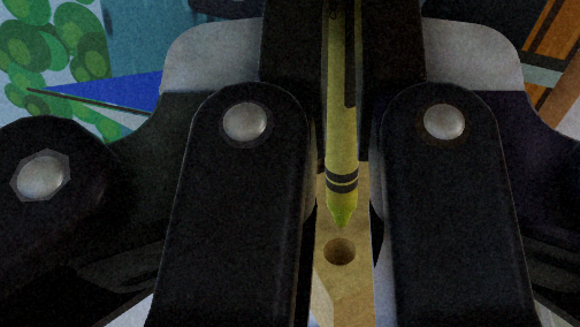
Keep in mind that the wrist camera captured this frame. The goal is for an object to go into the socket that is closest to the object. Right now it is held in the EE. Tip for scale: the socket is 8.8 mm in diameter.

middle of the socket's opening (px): (339, 251)
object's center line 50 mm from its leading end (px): (342, 71)
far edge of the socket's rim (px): (339, 237)
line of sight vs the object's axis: 37°
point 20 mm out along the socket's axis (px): (339, 202)
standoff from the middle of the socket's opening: 2.3 mm
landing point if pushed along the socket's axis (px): (341, 229)
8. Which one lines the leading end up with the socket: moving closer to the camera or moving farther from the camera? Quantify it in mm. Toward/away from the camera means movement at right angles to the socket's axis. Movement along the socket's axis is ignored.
closer, 7.0 mm
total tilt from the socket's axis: 1°
